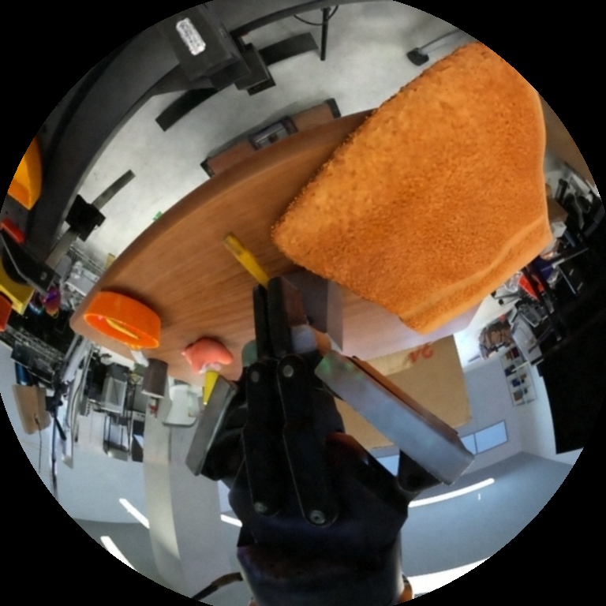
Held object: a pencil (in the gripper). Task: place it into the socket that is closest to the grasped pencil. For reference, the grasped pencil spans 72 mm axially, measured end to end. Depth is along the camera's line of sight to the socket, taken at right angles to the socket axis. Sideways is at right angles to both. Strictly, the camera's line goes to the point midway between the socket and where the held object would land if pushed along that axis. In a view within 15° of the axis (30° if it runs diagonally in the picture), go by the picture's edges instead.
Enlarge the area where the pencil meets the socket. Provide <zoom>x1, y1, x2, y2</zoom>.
<zoom>270, 280, 370, 380</zoom>
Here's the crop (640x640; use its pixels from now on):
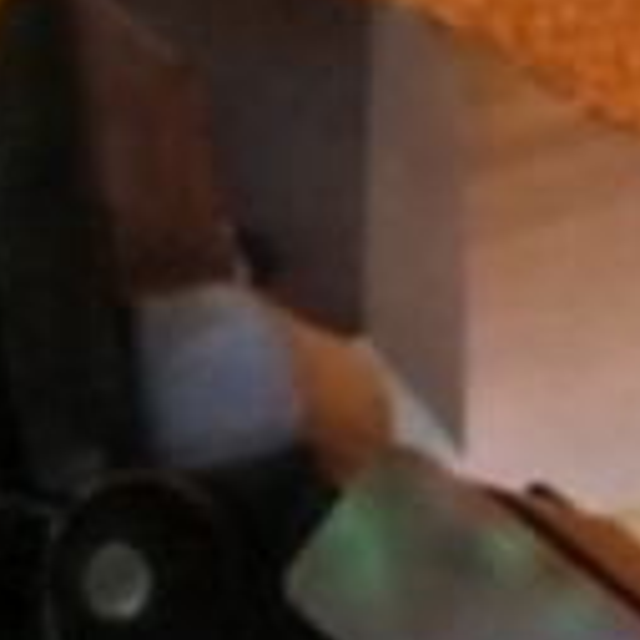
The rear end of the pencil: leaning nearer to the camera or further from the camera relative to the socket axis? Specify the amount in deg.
Hard to tell from this view: somewhere between 11° nearer and 22° further. I'd look again from closer, or from another side.
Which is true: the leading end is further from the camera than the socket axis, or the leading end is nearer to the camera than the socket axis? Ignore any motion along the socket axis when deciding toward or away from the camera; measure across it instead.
Nearer
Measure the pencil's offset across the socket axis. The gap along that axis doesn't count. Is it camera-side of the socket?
Yes.
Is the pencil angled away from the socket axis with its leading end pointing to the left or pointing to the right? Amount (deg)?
Unclear from this view: somewhere between 25° left and 7° right. I'd look again from closer, or from another side.
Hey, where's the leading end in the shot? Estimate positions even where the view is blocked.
(242, 287)
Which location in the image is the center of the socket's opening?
(245, 261)
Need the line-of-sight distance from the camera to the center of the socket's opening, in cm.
13.4 cm
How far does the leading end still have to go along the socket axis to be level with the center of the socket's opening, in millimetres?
1.4 mm
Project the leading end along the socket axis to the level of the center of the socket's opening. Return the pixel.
(248, 294)
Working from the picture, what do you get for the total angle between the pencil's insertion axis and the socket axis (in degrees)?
10
